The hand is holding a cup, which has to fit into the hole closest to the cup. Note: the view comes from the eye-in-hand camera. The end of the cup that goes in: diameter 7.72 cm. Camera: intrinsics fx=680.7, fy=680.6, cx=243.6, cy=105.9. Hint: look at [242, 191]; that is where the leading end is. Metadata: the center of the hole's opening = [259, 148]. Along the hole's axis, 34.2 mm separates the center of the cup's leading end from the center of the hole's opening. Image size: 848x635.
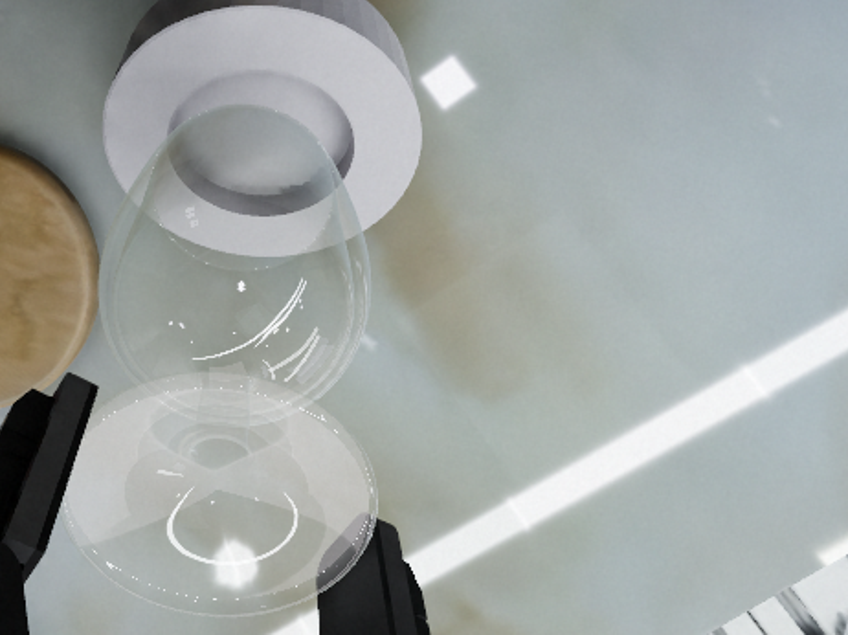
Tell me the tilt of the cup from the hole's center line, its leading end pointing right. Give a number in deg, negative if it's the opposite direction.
-1
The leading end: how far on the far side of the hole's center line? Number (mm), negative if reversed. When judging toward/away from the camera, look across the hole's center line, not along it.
-5.9
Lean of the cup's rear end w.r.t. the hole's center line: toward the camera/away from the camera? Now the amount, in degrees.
Toward, 16°
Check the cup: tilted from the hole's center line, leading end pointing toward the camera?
No
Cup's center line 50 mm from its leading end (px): [236, 262]
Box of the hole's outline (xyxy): [167, 69, 354, 216]
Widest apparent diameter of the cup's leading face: 188 px
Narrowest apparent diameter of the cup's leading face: 167 px
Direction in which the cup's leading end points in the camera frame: [0.04, -0.34, 0.94]
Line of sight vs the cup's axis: 27°
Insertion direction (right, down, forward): [0.06, -0.58, 0.81]
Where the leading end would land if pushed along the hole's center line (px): [247, 137]
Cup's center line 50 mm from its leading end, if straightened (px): [232, 294]
